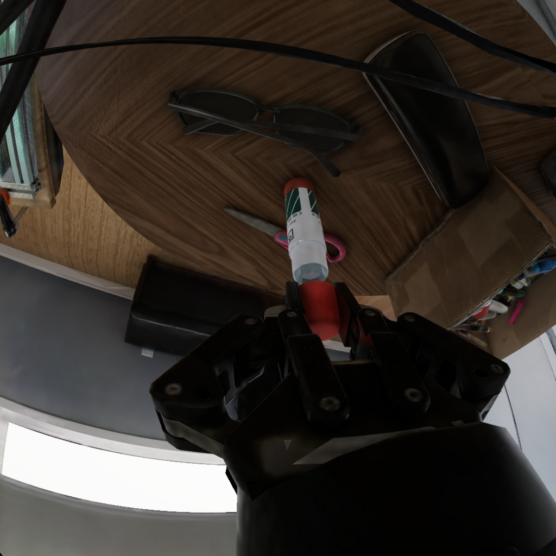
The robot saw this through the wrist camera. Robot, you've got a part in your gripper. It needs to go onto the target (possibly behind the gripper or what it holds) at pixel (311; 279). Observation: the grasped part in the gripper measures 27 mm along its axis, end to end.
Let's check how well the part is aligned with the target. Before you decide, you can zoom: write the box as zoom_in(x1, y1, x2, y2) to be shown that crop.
zoom_in(260, 230, 380, 350)
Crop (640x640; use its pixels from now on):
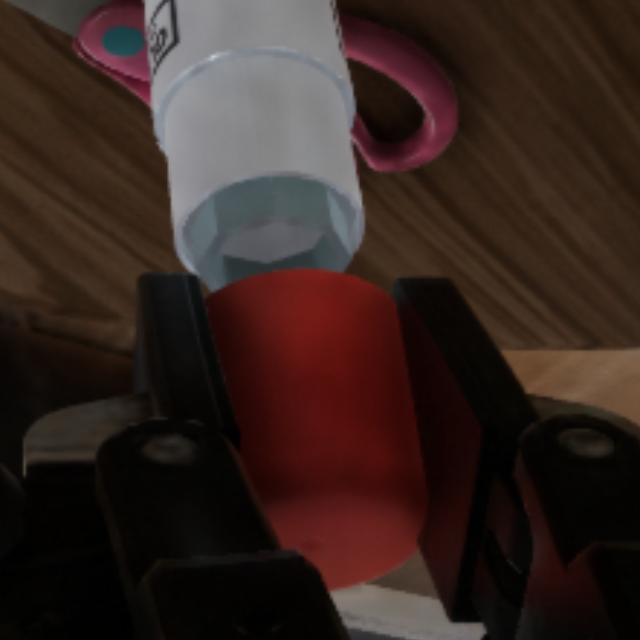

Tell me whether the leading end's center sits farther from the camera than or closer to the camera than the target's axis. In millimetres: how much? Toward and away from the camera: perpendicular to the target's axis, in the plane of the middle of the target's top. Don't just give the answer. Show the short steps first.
Leading end at (288, 339), target at (273, 264)
Gap along the axis ≈ 12.9 mm
Pushed straight on, it lands at (277, 250)
Its miss has a component of 13.3 px closer to the camera
Scale that way ≈ 5.15 px/mm
Offset = 13.3 / 5.15 = 2.6 mm
Final answer: Closer, 2.6 mm

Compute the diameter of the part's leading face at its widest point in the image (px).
231 px

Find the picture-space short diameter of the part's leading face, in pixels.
133 px

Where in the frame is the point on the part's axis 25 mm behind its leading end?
(311, 532)

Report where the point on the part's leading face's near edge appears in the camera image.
(279, 268)

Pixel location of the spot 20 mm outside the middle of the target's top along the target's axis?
(290, 404)

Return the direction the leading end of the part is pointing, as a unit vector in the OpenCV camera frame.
[-0.03, -0.78, 0.63]

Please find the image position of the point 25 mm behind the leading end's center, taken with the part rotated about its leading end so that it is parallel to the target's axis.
(311, 533)
